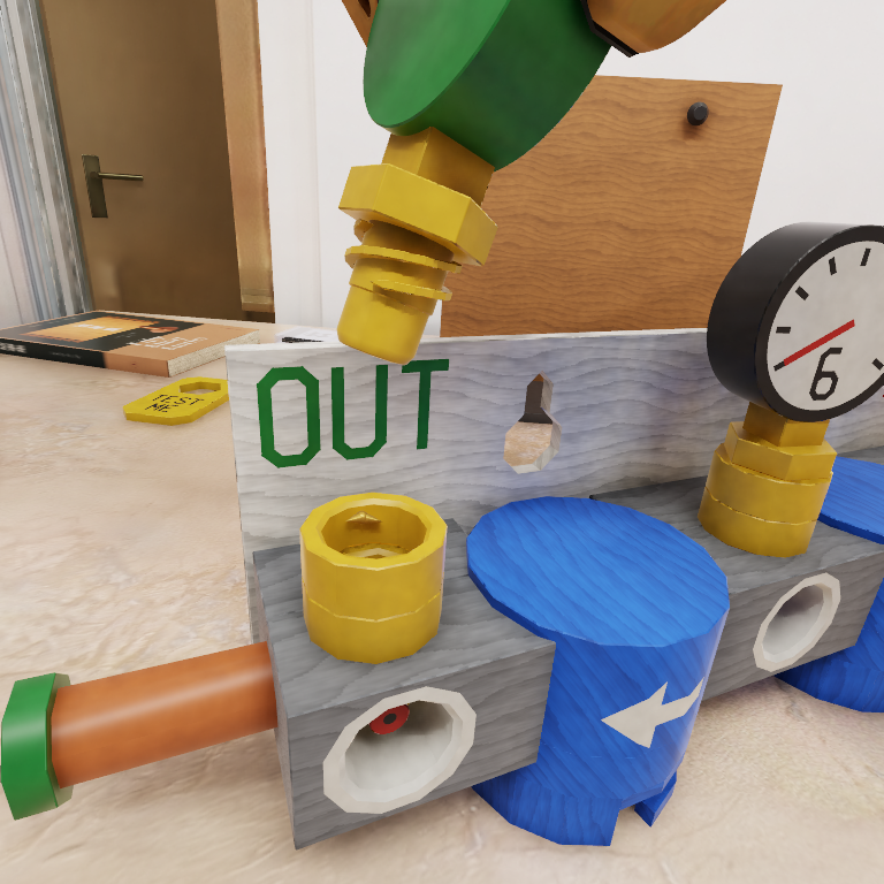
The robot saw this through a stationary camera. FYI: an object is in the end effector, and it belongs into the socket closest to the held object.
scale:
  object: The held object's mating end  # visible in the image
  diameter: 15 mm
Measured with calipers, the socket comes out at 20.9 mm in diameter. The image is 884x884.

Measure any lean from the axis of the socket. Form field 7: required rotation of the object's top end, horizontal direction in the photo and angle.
Left, 18°
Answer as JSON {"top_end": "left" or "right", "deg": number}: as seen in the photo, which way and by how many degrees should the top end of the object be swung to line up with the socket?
{"top_end": "left", "deg": 18}
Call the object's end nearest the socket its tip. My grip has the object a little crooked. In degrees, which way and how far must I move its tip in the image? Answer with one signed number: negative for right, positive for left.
-18°
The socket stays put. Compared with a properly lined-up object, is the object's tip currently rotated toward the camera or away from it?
The tip is rotated 10° toward the camera.
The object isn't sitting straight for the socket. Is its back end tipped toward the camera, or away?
Away
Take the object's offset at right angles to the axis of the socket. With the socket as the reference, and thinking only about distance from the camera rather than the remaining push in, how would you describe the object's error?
Further from the camera than the target
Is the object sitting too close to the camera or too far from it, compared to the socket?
Too far
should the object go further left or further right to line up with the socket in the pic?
further right
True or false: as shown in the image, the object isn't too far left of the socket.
False
